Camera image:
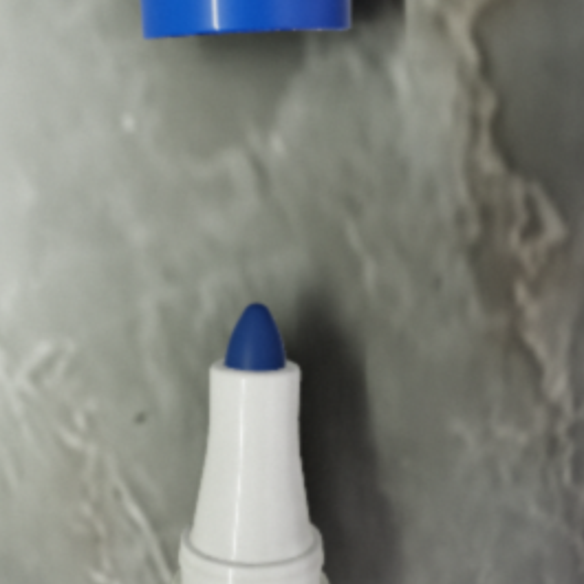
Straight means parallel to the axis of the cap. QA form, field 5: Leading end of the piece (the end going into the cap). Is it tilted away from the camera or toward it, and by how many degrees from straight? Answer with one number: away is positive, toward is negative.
13°
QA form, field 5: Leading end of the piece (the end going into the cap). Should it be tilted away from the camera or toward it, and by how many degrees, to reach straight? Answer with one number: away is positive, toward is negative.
-13°
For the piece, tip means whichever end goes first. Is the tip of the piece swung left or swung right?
It's swung right.
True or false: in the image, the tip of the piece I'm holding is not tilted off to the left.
True
